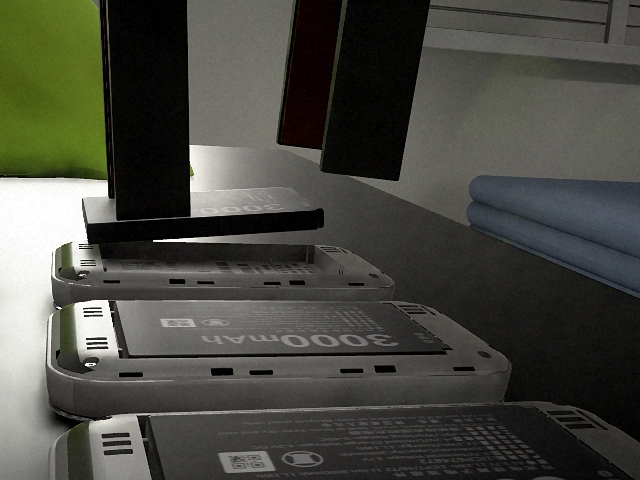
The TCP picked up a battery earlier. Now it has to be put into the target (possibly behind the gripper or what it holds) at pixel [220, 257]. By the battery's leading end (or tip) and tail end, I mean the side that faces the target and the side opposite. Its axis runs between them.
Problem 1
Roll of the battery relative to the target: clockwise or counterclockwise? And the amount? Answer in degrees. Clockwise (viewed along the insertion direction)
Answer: Counterclockwise, 1°

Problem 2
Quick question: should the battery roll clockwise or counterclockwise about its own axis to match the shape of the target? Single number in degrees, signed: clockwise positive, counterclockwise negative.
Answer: 1

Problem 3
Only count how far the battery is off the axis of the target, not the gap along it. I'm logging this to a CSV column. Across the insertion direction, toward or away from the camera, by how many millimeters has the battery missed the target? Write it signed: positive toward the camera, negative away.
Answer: -10.6

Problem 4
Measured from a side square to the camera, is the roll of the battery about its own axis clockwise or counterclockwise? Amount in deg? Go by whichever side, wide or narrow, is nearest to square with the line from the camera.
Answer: Counterclockwise, 8°

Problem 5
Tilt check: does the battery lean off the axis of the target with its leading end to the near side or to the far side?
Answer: Far side

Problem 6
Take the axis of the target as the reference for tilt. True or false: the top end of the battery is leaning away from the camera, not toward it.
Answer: False

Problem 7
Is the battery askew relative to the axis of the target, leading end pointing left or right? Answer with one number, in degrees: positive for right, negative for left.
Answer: 5

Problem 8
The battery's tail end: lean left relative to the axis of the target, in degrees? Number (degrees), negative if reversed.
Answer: 5
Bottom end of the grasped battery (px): [199, 222]
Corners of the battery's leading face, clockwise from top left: [82, 215], [290, 203], [327, 230], [87, 245]
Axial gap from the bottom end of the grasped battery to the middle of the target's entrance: 9.7 mm
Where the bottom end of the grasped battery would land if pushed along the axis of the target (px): [198, 250]
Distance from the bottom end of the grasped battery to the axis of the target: 12.9 mm
